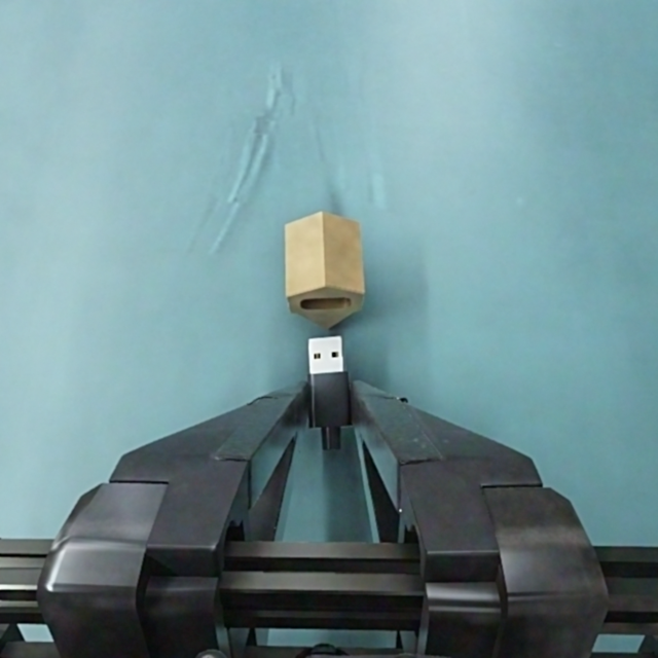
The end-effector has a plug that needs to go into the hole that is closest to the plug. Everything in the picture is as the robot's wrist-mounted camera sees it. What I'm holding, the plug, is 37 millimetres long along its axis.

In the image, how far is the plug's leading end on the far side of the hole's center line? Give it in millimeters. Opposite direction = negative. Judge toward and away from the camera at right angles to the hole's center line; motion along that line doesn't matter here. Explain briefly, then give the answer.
Leading end at [326, 339], hole at [325, 303]
Gap along the axis ≈ 9.9 mm
Pushed straight in, it lands at [325, 312]
Its miss has a component of 8.7 px away from the camera
Scale that way ≈ 1.08 px/mm
Offset = 8.7 / 1.08 = 8.1 mm
=> +8.1
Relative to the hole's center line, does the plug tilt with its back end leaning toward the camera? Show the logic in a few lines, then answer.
If it were straight, the plug would be seen about 72° from end-on
It's seen about 77° from end-on
Its back end leans 77 - 72 = 5° away from the camera, so its leading end points toward the camera
=> no
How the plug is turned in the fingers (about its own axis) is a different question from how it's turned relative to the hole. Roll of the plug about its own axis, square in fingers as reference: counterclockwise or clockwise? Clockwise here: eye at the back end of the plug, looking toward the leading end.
counterclockwise
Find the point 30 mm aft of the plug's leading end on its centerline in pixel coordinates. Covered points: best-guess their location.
[330, 428]
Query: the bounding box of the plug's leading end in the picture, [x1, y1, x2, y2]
[307, 336, 344, 342]
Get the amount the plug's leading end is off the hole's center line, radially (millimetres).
8.1 mm
